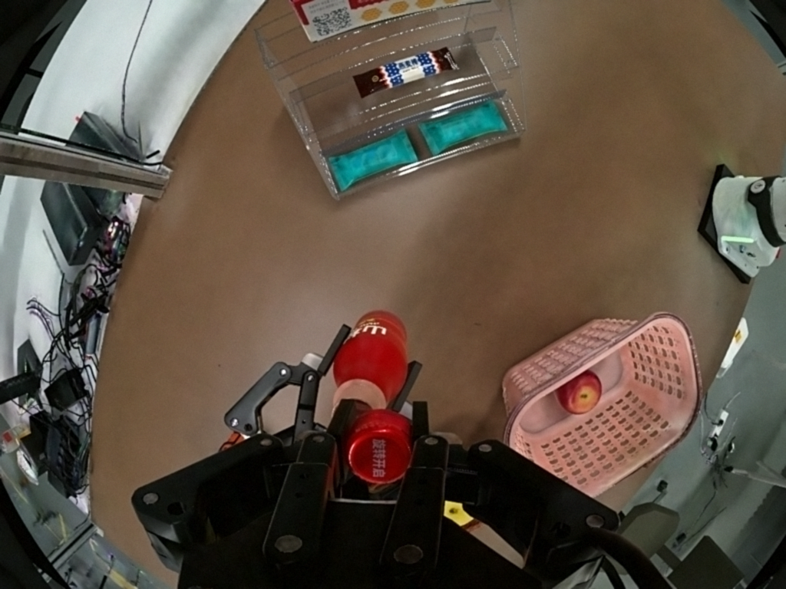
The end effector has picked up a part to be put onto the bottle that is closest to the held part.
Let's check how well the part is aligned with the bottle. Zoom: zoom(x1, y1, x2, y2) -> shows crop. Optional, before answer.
zoom(290, 340, 470, 520)
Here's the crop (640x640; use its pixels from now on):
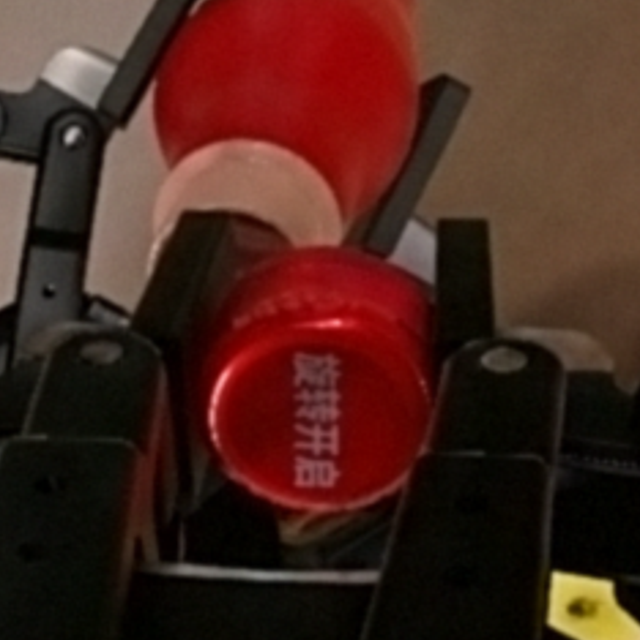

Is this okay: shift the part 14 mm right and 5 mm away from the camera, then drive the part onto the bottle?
Not yet. That move goes the wrong way. Swing the part's rear end 3° away from the camera, pivoting on its leading end. Shift the part 14 mm left and 5 mm away from the camera. Then slide it straight on.
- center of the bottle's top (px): [229, 281]
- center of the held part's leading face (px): [327, 344]
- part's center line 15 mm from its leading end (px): [319, 403]
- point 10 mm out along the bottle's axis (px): [218, 315]
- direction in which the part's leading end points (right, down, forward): [0.03, -0.07, 1.00]
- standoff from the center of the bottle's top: 18 mm
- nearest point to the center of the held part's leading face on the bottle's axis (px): [207, 346]
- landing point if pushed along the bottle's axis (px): [338, 278]
